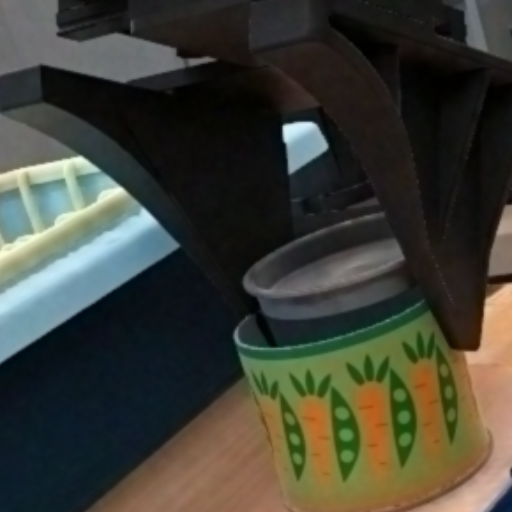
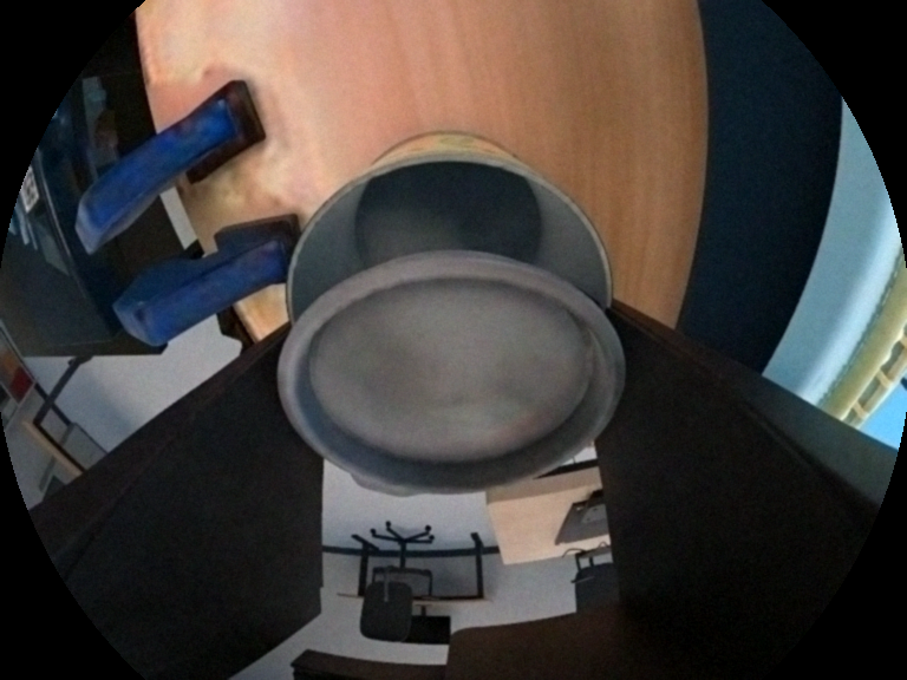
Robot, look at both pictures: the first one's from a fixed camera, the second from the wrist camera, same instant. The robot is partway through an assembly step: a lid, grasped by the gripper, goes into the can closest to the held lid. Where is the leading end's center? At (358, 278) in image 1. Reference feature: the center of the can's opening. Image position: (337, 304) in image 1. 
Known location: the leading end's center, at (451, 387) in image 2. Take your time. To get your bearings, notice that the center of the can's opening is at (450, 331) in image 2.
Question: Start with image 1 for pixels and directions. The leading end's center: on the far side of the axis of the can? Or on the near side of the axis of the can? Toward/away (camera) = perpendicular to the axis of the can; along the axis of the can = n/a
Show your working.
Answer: Image 1: leading end at (358, 278), can at (337, 304)
Image 2: leading end at (451, 387), can at (450, 331)
Let g be the gap along the axis, d the offset away from image 1's camera, and s the offset to the right in image 1
s ≈ 7.8 mm
In image 1 it looks 5.5 mm out along the axis: 0.96 g + 0.28 d = 5.5
In image 2 it looks 0.1 mm across the axis (right is positive): 0.66 d - 0.75 s = 0.1
Solving: g = 3.1 mm, d = 9.0 mm
Final answer: Far side
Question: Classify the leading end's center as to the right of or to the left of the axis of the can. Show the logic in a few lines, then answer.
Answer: Leading end at (358, 278), can at (337, 304)
Gap along the axis ≈ 3.2 mm
Pushed straight in, it lands at (361, 288)
Its miss has a component of 26.7 px right
Scale that way ≈ 3.42 px/mm
Offset = 26.7 / 3.42 = 7.8 mm
Final answer: Right
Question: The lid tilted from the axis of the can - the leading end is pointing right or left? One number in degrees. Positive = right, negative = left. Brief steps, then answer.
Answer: Leading end at (358, 278)
10 mm back along its center line: (348, 247)
If it were straight, that would be at (348, 247)
The difference has a component of 0.6 px left
At about 3.42 px/mm, that's 0.6 / 3.42 = 0.2 mm
Its back end leans asin(0.2 / 10) = 1° that way, so its leading end points right
Final answer: 1
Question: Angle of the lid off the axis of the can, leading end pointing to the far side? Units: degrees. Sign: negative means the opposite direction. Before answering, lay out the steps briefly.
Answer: Leading end at (358, 278)
10 mm back along its center line: (348, 247)
If it were straight, that would be at (348, 247)
The difference has a component of 0.1 px to the near side
At about 0.84 px/mm, that's 0.1 / 0.84 = 0.1 mm
Its back end leans asin(0.1 / 10) = 1° that way, so its leading end points to the far side
Final answer: 1
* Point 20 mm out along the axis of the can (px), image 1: (318, 240)
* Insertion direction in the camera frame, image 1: [0.27, 0.91, 0.31]
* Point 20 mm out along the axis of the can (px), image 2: (452, 420)
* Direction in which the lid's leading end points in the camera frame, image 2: [-0.03, -0.63, 0.78]
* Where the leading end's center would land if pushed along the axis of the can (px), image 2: (451, 375)
